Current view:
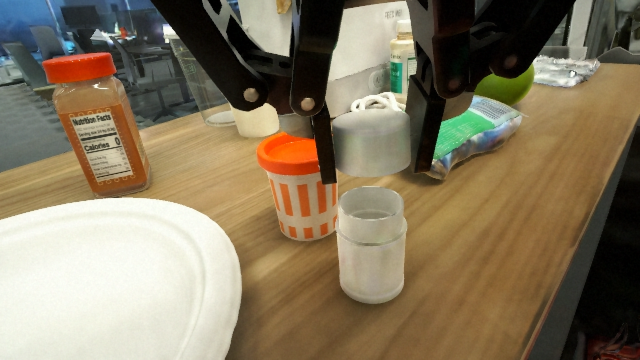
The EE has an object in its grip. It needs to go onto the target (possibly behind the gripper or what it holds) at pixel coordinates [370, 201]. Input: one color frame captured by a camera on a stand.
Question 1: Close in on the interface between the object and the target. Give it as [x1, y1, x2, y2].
[270, 70, 460, 260]
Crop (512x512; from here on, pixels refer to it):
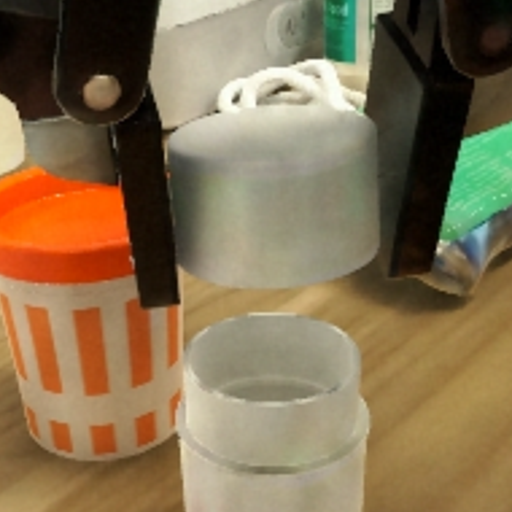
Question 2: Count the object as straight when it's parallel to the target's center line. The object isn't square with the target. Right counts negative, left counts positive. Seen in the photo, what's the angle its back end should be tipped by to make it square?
-2°
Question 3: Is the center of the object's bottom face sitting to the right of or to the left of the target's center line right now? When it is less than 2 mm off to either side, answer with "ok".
ok
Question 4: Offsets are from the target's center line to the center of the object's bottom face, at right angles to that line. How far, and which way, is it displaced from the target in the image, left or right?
1 mm right
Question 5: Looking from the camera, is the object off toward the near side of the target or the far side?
Far side
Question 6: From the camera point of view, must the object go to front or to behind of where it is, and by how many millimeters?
To front, 3 mm
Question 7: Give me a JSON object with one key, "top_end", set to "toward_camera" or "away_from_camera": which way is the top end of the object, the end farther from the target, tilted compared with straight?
{"top_end": "away_from_camera"}
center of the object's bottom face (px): (275, 248)
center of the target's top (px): (269, 354)
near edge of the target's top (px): (270, 404)
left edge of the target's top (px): (181, 355)
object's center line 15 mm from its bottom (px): (270, 158)
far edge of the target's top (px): (269, 311)
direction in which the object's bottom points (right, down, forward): [0.11, 0.91, 0.40]
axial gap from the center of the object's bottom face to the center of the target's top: 18 mm
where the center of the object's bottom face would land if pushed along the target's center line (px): (277, 344)
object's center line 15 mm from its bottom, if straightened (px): (273, 160)
